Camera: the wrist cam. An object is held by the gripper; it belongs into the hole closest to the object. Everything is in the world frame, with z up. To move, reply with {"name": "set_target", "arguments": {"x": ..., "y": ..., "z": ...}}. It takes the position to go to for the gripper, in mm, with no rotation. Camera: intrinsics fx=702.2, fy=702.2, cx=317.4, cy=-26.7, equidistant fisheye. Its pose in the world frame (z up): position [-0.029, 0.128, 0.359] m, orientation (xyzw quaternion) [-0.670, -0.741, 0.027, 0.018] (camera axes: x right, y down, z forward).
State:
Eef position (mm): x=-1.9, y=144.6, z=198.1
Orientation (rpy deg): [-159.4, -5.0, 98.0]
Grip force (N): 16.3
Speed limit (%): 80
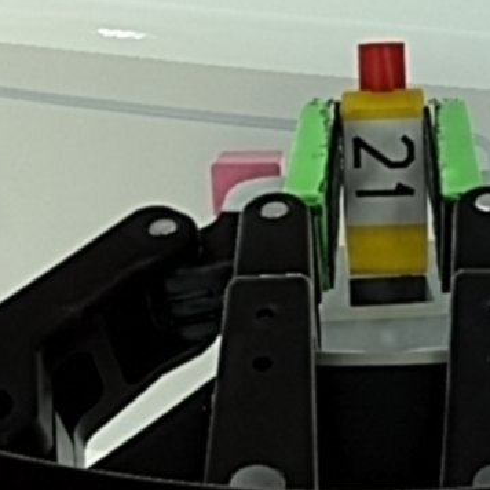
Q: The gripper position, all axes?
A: x=-1.9, y=144.6, z=198.1

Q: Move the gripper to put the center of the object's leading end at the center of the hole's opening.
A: {"name": "set_target", "arguments": {"x": 4.3, "y": 146.3, "z": 192.3}}
